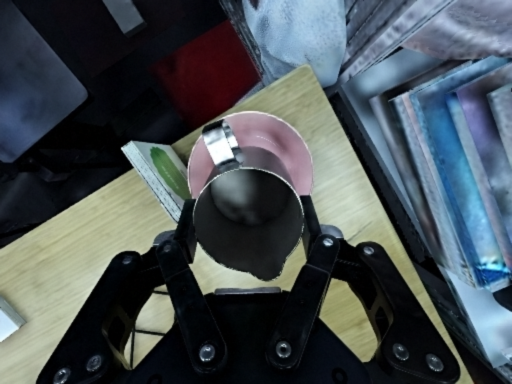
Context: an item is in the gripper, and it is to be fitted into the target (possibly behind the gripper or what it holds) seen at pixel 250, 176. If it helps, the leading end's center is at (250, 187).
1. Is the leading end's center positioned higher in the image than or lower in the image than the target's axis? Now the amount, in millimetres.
9.5 mm lower
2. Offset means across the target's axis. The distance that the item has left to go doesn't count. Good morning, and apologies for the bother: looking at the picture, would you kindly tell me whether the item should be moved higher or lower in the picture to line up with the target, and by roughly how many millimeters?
Higher, by 9.5 mm
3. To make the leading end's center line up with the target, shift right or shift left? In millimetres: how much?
0.2 mm right
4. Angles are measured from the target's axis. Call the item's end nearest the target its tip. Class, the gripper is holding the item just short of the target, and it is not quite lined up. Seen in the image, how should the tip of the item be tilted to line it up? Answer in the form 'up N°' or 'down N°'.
down 8°
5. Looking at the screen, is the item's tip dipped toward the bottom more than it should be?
No
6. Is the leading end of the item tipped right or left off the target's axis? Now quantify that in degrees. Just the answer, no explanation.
1 degree left
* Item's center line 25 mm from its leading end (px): (249, 195)
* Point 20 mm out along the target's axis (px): (250, 178)
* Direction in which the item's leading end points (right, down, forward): [-0.01, -0.28, 0.96]
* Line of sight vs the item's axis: 15 degrees
